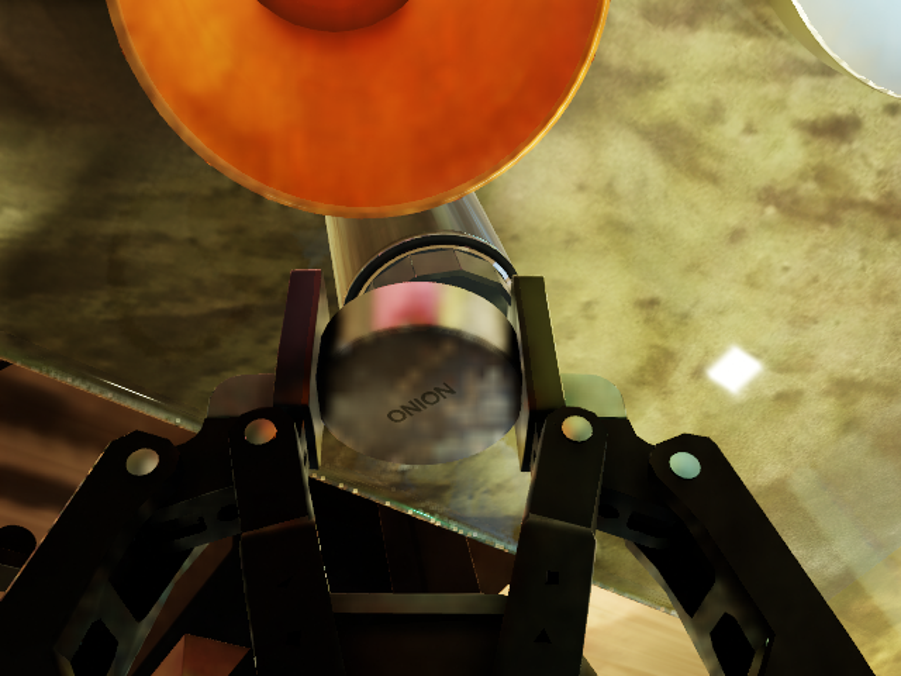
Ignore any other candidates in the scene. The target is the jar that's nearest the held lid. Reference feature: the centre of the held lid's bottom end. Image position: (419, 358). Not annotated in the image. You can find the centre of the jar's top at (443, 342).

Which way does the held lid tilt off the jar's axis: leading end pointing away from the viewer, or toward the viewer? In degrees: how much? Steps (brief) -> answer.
Leading end at (419, 358)
10 mm back along its center line: (419, 393)
If it were straight, that would be at (428, 387)
The difference has a component of 3.6 px away from the viewer
At about 3.7 px/mm, that's 3.6 / 3.7 = 1.0 mm
Its back end leans asin(1.0 / 10) = 6° that way, so its leading end points toward the viewer
=> 6 deg toward
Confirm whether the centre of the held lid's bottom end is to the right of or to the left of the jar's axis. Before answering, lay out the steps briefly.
Leading end at (419, 358), jar at (443, 342)
Gap along the axis ≈ 5.0 mm
Pushed straight on, it lands at (416, 345)
Its miss has a component of 26.7 px to the left
Scale that way ≈ 4.51 px/mm
Offset = 26.7 / 4.51 = 5.9 mm
=> left
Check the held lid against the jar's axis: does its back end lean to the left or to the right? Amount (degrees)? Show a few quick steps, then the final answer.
Leading end at (419, 358)
10 mm back along its center line: (419, 393)
If it were straight, that would be at (428, 387)
The difference has a component of 9.5 px to the left
At about 4.85 px/mm, that's 9.5 / 4.85 = 2.0 mm
Its back end leans asin(2.0 / 10) = 12° that way, so its leading end points to the right
=> 12 deg left
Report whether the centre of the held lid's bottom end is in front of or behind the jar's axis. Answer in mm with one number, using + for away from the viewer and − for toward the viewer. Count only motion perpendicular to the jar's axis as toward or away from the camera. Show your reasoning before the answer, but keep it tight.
Leading end at (419, 358), jar at (443, 342)
Gap along the axis ≈ 5.0 mm
Pushed straight on, it lands at (416, 345)
Its miss has a component of 5.5 px toward the viewer
Scale that way ≈ 3.59 px/mm
Offset = 5.5 / 3.59 = 1.5 mm
=> -1.5
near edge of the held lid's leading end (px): (393, 283)
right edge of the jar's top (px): (523, 318)
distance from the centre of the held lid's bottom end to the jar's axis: 6.1 mm
